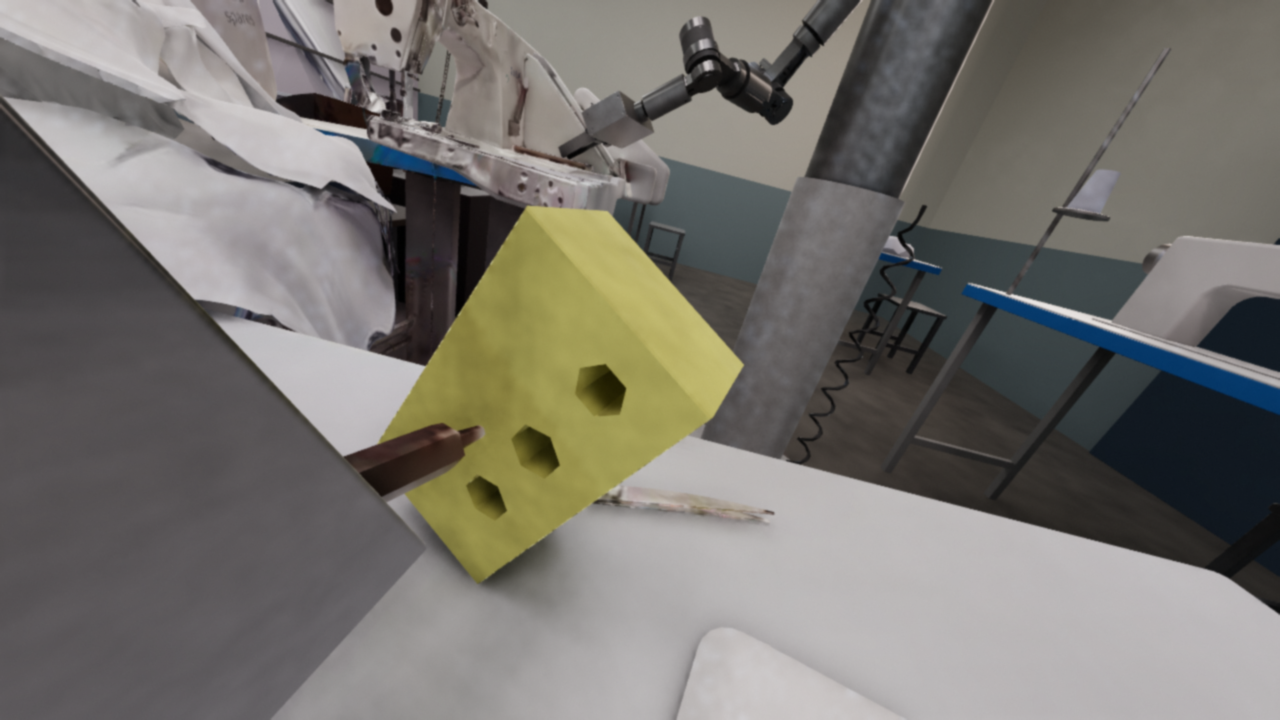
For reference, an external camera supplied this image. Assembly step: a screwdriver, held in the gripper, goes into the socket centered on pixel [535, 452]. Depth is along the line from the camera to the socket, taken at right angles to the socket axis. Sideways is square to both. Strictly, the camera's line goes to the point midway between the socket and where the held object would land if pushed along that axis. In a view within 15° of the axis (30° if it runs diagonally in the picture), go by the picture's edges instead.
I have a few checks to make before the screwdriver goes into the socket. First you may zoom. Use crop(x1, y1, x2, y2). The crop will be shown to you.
crop(360, 320, 650, 610)
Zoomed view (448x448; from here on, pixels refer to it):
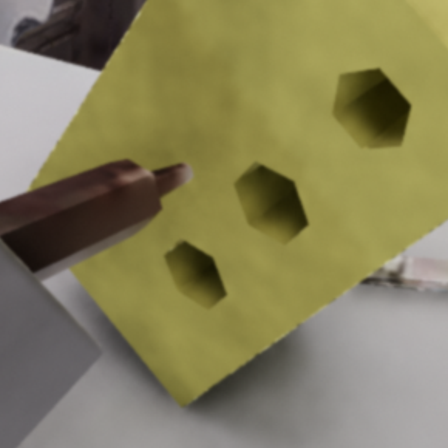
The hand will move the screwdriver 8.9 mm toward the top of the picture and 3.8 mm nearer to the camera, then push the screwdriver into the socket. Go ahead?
No. That move goes the wrong way. Swing the screwdriver's back end 6.2 degrees toward the bottom of the picture and 3.9 degrees further from the camera, pivoting on its leading end. Move the screwdriver 8.9 mm toward the bottom of the picture and 3.8 mm nearer to the camera. Then push it straight in.
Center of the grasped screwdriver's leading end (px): (186, 171)
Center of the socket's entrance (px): (270, 203)
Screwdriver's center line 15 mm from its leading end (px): (67, 222)
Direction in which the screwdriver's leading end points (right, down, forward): [0.42, -0.17, 0.89]
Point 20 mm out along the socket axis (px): (135, 308)
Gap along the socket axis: 4.4 mm
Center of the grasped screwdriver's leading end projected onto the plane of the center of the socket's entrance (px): (212, 156)
